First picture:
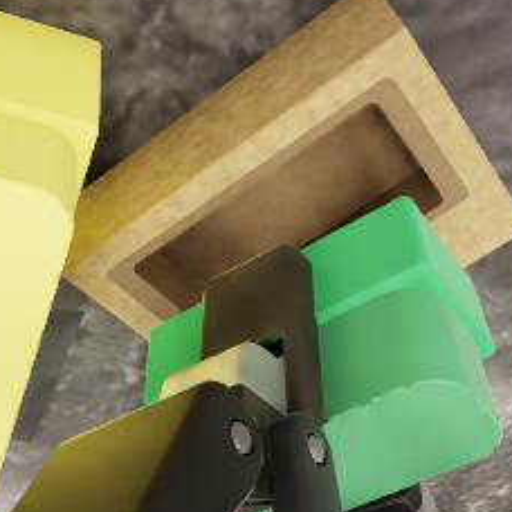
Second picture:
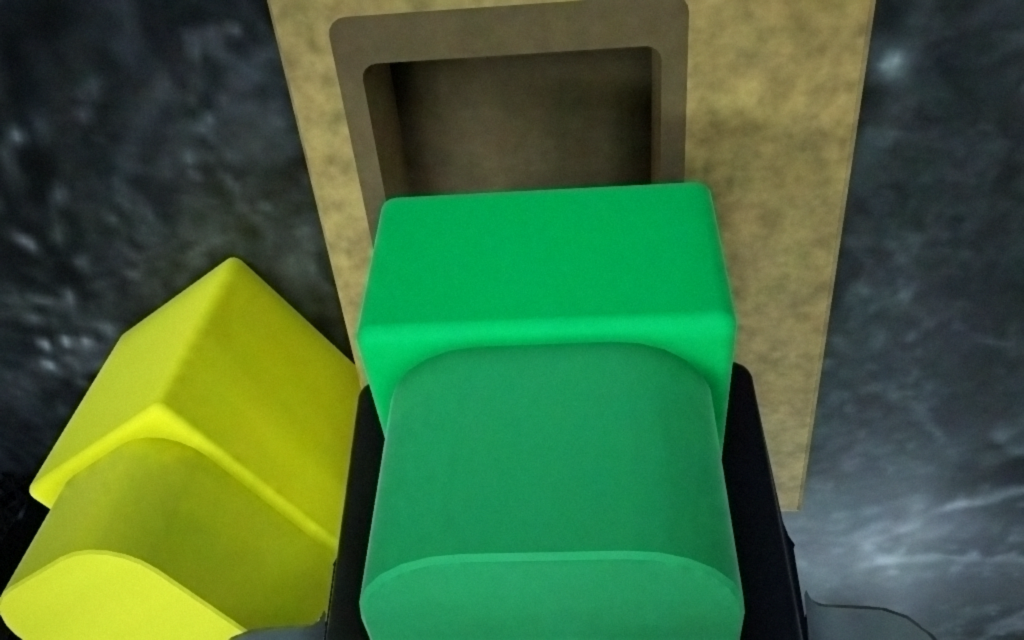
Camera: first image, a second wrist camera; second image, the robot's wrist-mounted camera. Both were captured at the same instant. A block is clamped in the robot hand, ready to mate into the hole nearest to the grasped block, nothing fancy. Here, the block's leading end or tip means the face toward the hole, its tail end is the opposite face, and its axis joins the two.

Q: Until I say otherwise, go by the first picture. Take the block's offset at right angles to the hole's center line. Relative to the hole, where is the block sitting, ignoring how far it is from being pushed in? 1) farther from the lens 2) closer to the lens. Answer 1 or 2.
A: 1
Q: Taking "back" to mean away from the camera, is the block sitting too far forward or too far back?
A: too far back
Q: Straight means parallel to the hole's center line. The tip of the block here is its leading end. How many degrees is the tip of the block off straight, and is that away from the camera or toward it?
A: 3.2°, toward the camera
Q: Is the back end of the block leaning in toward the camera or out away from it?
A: away
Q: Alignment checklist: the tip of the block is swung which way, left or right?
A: right
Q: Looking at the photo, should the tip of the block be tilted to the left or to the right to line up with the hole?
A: To the left.
